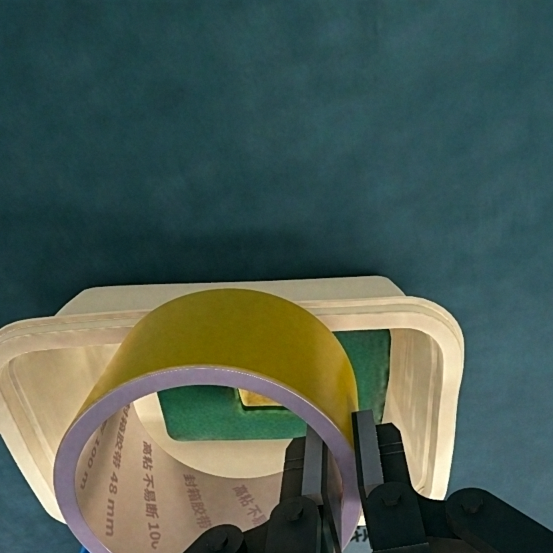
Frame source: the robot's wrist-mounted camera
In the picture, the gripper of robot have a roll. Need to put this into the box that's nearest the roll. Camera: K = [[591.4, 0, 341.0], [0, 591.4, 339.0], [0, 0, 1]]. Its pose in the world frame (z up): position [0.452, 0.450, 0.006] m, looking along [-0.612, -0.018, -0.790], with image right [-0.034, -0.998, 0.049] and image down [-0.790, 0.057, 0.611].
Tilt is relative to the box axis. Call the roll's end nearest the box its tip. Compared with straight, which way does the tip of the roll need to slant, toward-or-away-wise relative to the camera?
Toward the camera
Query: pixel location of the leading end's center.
[238, 397]
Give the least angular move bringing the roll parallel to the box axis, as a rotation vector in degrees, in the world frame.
[2, -10, 0]
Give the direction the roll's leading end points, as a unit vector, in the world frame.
[-0.17, -0.03, -0.99]
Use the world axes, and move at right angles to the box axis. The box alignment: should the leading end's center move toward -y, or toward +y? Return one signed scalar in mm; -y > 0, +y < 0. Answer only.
-6
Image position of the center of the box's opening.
[236, 441]
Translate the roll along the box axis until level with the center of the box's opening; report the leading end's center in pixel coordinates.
[240, 382]
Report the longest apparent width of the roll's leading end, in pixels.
243 px
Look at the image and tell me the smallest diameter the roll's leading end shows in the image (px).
201 px
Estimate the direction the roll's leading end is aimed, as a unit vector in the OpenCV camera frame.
[-0.02, -0.47, 0.88]
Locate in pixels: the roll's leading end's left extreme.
[114, 380]
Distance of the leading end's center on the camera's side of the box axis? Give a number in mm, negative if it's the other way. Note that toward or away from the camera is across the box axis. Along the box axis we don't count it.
+33
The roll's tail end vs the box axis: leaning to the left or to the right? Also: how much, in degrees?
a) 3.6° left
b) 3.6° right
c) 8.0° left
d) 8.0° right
a
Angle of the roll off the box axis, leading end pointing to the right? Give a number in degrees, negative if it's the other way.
+3.6
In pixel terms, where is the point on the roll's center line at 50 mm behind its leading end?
[215, 491]
